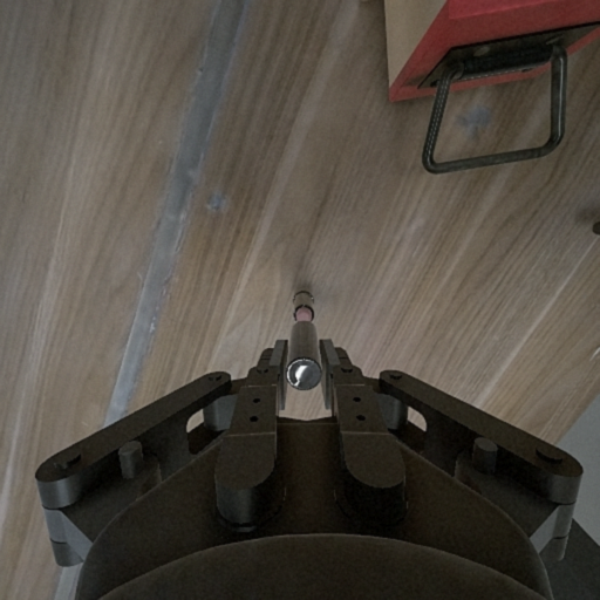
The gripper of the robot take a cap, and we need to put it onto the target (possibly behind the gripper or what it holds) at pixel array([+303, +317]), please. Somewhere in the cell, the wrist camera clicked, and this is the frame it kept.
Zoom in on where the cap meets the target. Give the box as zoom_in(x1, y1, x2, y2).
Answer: zoom_in(220, 270, 340, 390)
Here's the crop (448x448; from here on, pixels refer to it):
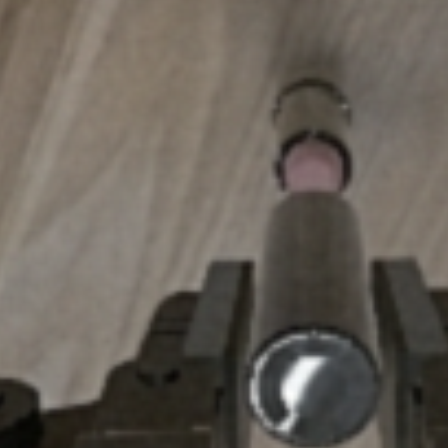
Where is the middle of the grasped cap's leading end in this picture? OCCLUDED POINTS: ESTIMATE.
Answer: [314, 236]
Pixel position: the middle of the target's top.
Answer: [313, 178]
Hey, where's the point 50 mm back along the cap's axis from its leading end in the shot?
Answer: [314, 367]
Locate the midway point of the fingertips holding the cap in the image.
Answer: [312, 336]
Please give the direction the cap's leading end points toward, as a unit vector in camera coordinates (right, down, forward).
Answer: [0.02, -0.24, 0.97]
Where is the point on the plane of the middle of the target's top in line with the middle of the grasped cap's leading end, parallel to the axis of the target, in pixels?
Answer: [313, 212]
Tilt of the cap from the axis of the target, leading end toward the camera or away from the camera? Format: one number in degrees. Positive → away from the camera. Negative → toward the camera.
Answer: 1
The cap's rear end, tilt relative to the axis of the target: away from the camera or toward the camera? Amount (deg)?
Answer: toward, 1°
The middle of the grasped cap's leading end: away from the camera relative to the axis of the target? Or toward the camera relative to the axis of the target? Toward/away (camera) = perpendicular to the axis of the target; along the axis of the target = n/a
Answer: away
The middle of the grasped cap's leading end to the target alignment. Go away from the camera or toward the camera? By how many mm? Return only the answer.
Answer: toward, 7 mm
